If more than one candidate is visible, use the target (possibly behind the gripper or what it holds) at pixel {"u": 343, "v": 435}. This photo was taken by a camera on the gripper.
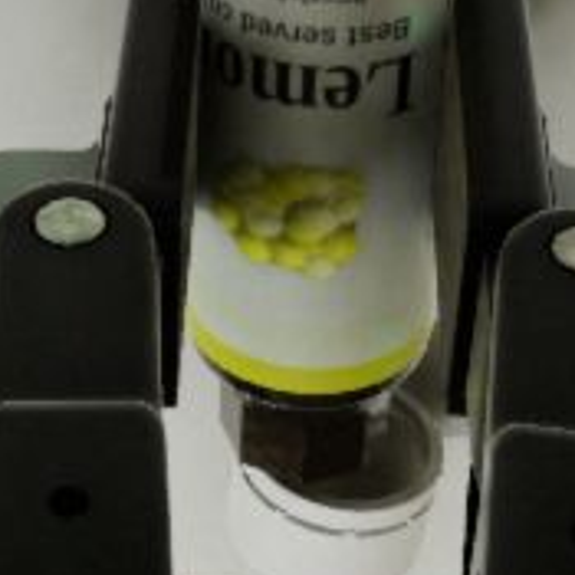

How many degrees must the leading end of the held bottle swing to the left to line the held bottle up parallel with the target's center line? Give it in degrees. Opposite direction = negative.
7
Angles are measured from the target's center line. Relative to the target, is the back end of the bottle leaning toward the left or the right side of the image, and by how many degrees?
Toward the left side, 7 degrees
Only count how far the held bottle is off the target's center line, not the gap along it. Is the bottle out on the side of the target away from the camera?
No
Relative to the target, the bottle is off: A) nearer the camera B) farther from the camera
A
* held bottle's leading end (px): [303, 424]
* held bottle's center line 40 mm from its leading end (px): [318, 94]
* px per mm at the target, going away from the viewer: 6.9
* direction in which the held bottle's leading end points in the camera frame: [0.01, 0.83, 0.55]
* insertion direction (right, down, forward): [-0.11, 0.82, 0.56]
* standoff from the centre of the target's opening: 2 mm
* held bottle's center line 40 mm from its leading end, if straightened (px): [369, 98]
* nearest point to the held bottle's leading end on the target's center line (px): [347, 418]
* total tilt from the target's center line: 7°
